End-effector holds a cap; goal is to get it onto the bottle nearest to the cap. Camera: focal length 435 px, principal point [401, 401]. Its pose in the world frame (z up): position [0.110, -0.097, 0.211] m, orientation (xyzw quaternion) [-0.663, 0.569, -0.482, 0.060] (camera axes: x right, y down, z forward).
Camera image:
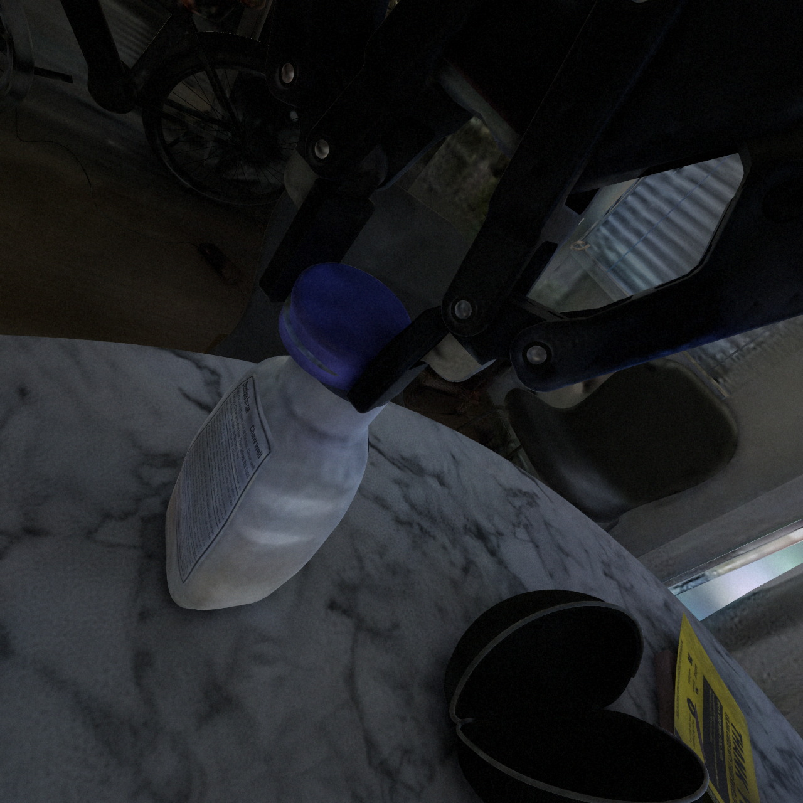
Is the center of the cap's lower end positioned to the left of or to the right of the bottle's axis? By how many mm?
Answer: Left, 7.4 mm

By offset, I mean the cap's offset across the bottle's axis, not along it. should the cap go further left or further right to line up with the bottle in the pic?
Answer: further right

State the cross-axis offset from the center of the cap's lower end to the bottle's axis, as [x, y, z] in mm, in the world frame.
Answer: [-3.7, -6.4, 0.0]

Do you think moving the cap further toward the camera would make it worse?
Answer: No

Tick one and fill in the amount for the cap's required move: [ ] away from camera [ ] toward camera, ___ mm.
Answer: Toward camera, 1.1 mm

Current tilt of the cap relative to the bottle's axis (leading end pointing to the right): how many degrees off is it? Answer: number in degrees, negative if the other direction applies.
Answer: 1

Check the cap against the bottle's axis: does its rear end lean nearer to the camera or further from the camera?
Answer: Nearer

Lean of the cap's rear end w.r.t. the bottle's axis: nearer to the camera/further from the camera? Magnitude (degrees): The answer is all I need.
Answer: Nearer, 10°

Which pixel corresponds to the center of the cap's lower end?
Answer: [338, 339]

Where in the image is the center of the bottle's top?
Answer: [349, 364]

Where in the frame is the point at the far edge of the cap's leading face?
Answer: [361, 310]

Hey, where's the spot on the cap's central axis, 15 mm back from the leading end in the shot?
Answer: [360, 307]

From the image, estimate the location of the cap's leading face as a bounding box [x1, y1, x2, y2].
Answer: [278, 293, 392, 391]

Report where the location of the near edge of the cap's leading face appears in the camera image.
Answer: [310, 376]

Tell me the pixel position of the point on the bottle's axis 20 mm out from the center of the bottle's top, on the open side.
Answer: [383, 319]

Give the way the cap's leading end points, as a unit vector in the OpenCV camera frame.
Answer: [-0.51, 0.54, 0.67]

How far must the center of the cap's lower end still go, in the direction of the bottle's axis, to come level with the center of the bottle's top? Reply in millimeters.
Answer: 4.5 mm

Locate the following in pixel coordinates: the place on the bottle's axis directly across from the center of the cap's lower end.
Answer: [356, 355]

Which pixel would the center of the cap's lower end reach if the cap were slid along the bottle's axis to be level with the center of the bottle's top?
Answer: [331, 349]
